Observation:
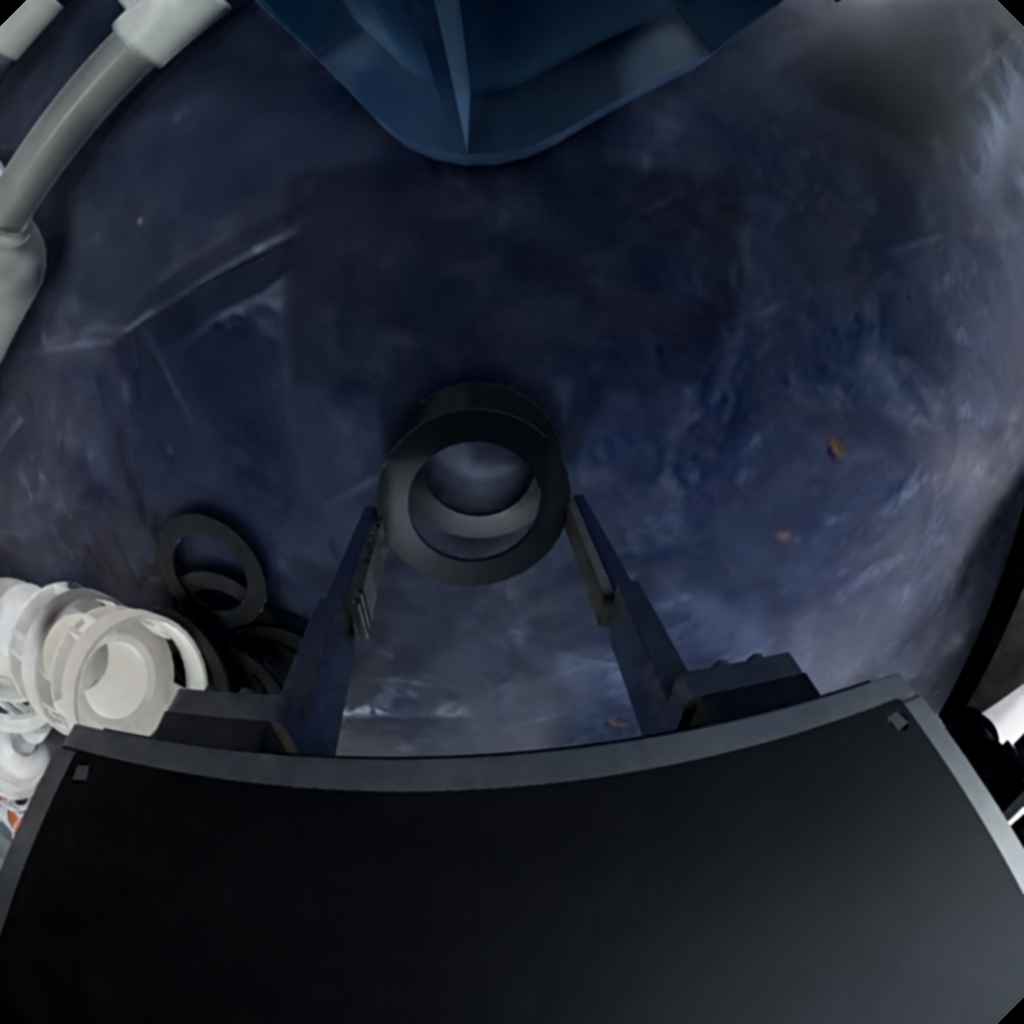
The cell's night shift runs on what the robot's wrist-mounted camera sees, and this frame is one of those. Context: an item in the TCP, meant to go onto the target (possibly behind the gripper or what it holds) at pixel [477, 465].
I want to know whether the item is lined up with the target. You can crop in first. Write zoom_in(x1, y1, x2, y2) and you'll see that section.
zoom_in(310, 320, 690, 700)
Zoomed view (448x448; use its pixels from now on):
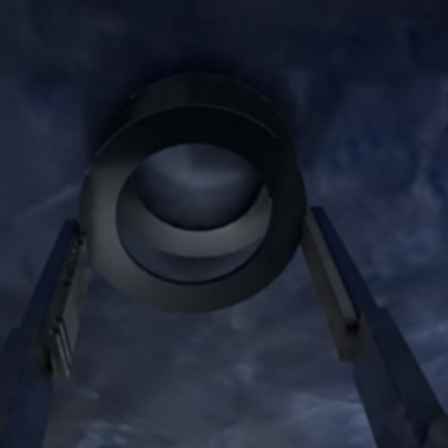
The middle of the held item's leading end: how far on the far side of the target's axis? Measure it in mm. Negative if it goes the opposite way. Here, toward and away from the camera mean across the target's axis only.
1.9
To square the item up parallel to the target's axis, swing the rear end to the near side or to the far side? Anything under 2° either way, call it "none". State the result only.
none
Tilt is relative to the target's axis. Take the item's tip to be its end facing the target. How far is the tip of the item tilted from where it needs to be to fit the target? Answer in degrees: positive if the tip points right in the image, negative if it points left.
-5°
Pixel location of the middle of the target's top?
(197, 172)
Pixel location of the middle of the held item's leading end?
(193, 215)
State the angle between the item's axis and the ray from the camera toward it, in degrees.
26
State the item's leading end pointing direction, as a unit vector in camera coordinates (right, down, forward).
[-0.13, -0.45, 0.88]
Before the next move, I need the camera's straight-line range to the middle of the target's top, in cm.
18.7 cm
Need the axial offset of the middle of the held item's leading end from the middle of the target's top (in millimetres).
27.6
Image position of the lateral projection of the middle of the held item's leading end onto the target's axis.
(194, 209)
